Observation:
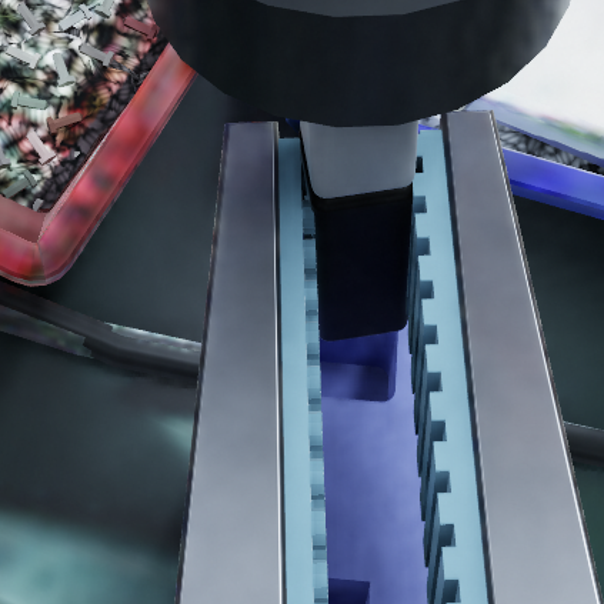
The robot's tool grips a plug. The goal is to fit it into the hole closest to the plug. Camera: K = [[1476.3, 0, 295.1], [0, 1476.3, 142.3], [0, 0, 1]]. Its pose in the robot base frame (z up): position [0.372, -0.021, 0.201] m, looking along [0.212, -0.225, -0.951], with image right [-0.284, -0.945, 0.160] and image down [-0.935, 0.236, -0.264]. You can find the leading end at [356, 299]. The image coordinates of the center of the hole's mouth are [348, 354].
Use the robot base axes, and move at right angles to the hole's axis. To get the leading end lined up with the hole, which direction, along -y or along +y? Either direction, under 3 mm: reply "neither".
neither
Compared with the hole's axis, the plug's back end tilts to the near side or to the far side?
Near side
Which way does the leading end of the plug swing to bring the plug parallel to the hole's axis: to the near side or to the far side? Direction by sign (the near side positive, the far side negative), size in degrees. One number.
4.1
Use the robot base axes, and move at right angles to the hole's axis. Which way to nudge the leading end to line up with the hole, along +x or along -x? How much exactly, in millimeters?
2.5 mm +x
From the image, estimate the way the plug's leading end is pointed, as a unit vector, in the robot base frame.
[-0.35, -0.09, -0.93]
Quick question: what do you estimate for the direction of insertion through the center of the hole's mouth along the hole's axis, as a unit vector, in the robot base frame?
[-0.38, 0.00, -0.92]
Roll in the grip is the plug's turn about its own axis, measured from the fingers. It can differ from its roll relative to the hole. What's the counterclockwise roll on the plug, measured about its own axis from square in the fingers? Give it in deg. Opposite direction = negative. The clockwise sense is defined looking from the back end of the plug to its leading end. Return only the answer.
7.3
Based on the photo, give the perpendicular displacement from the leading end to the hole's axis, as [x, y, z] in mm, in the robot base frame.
[2.5, -1.3, -1.0]
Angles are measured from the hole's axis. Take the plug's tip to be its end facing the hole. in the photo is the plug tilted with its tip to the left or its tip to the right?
right
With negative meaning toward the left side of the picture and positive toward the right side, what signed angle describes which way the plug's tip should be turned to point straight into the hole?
-3.7°
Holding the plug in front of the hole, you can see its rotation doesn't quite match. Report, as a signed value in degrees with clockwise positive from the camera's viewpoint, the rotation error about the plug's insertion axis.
-13.4 degrees
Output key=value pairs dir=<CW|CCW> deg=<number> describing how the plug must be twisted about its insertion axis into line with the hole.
dir=CW deg=13.4
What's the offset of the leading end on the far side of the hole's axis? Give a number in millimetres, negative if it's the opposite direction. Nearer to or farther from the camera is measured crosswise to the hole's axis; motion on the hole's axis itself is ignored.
-3.0
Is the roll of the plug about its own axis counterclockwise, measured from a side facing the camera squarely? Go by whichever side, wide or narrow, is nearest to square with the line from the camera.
Yes
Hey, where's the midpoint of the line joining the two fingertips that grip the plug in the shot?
[360, 217]
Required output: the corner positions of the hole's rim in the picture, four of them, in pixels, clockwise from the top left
[303, 308], [398, 316], [394, 403], [295, 394]
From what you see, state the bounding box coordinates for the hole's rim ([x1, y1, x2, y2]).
[295, 308, 398, 403]
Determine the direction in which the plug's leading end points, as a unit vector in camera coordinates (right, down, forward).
[0.03, 0.55, 0.83]
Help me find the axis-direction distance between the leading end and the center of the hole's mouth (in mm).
17.4
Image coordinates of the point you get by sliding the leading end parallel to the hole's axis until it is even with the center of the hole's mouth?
[345, 377]
